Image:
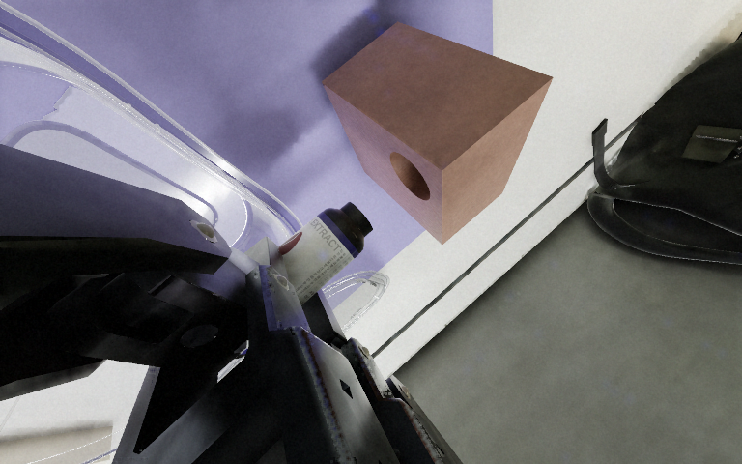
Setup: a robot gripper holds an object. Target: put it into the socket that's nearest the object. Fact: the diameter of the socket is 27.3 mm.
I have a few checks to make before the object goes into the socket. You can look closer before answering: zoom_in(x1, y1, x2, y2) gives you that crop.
zoom_in(210, 60, 460, 310)
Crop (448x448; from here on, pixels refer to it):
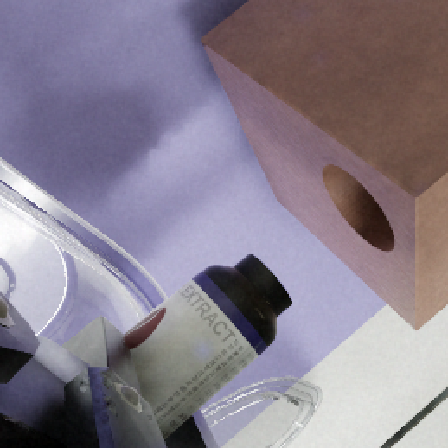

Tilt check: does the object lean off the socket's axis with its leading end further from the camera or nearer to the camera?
Further

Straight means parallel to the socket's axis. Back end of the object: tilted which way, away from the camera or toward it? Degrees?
Toward the camera, 7°

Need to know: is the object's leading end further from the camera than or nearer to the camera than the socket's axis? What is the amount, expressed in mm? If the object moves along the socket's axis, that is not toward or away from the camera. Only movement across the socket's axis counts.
Nearer, 5.2 mm

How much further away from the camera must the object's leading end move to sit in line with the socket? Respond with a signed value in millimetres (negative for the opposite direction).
+5.2
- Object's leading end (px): [269, 279]
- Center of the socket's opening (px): [357, 209]
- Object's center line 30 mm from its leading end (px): [171, 363]
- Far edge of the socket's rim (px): [345, 219]
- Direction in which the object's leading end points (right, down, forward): [0.74, -0.65, 0.17]
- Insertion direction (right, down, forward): [0.76, -0.64, 0.05]
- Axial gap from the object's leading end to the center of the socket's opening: 29.1 mm
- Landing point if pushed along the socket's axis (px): [361, 203]
